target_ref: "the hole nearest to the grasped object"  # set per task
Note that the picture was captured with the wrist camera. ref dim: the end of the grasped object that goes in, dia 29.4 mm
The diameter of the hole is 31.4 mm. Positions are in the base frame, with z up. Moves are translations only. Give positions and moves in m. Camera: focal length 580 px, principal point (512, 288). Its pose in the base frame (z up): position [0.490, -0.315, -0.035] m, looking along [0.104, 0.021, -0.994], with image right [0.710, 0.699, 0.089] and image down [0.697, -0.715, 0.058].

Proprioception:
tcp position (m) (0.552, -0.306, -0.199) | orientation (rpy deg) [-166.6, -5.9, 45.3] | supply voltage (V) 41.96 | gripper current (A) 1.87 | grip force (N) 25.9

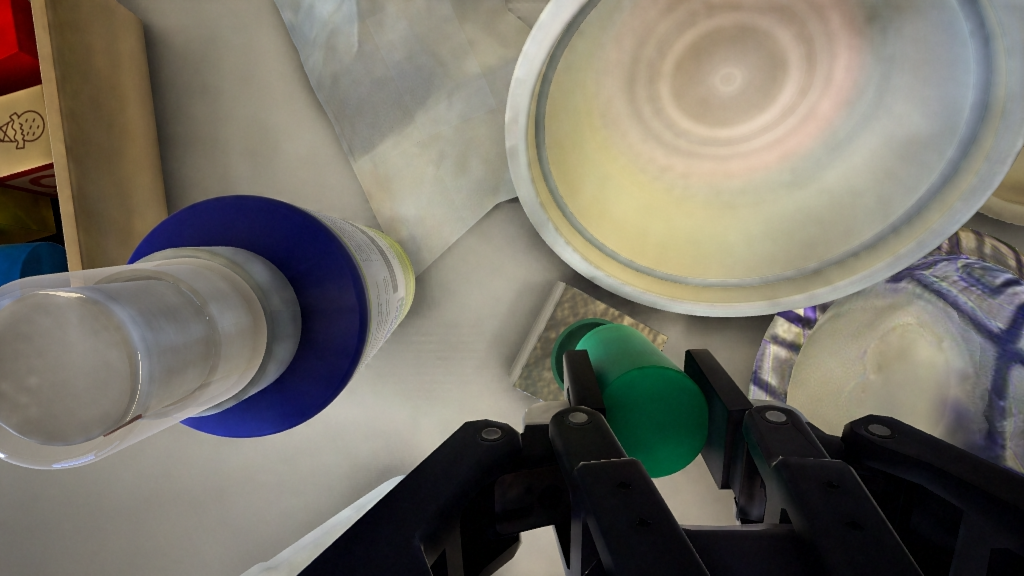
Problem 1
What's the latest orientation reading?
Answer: [-166.6, -5.9, 45.3]

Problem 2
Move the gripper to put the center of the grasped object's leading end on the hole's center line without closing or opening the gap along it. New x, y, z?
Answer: (0.555, -0.309, -0.199)
